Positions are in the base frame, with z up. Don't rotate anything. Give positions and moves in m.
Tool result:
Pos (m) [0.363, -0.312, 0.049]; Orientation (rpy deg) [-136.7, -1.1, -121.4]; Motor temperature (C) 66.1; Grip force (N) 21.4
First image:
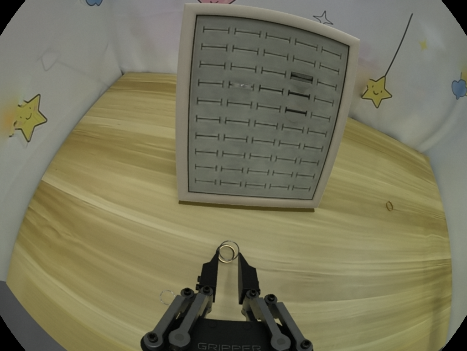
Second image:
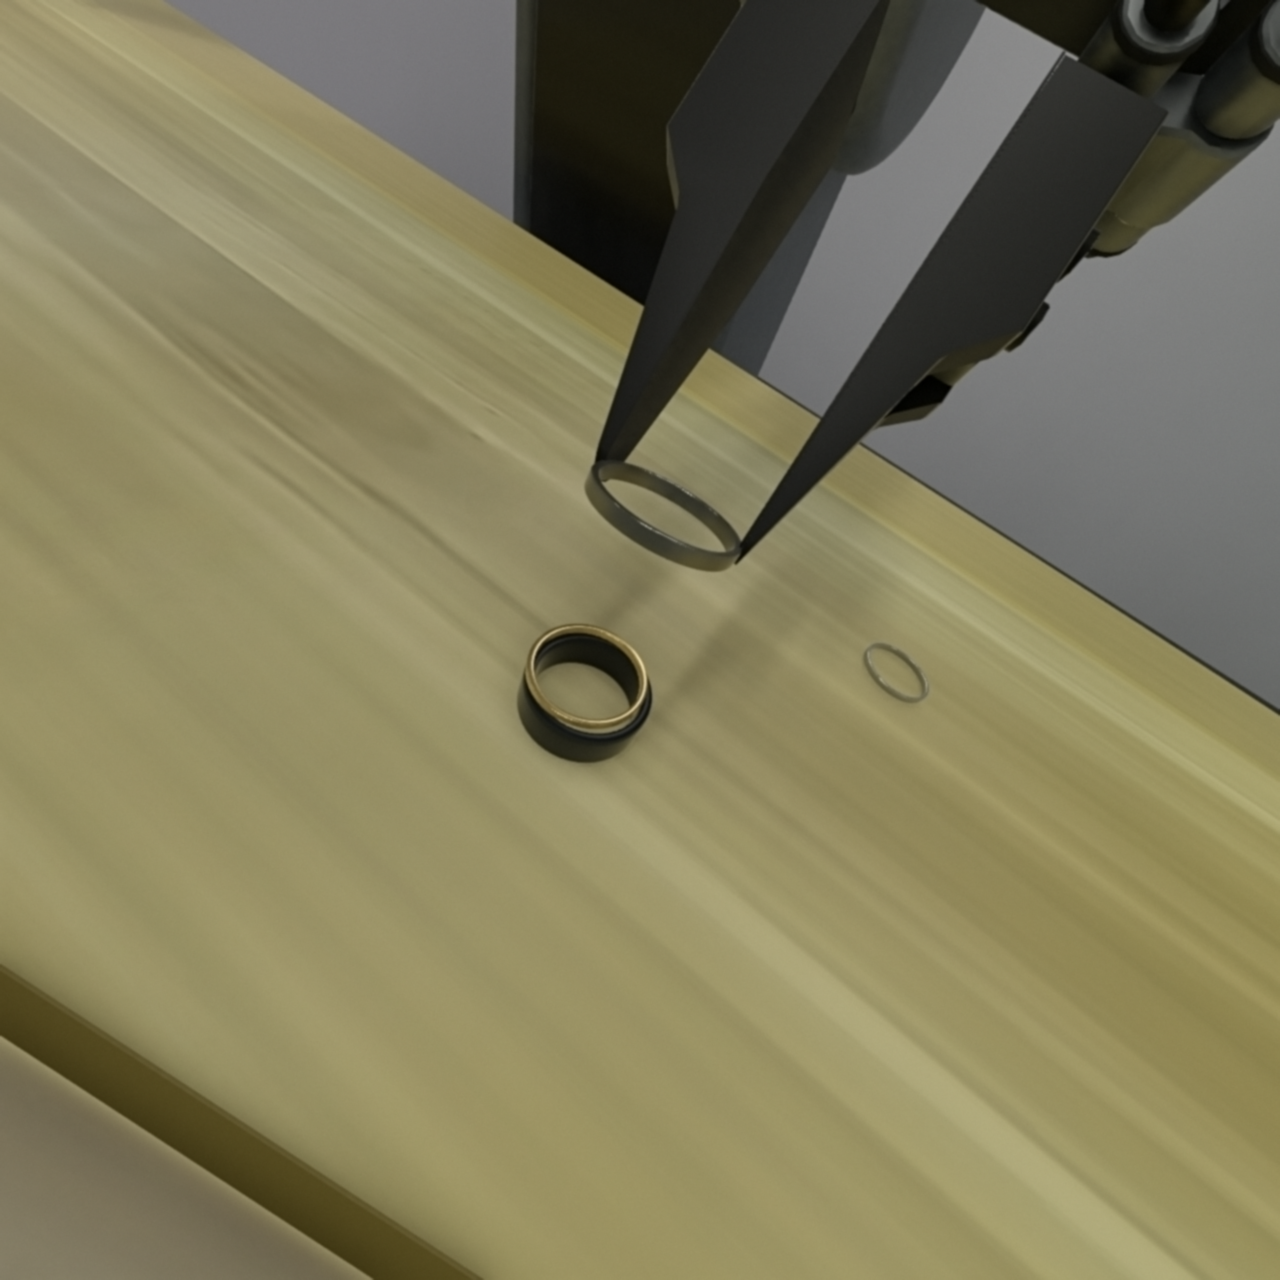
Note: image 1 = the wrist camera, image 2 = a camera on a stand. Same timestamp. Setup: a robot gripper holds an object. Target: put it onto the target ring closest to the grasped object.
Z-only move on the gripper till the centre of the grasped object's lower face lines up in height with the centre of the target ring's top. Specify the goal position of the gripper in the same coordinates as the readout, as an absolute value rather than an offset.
[0.363, -0.312, 0.017]
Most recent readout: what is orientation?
[-136.7, -1.1, -121.4]
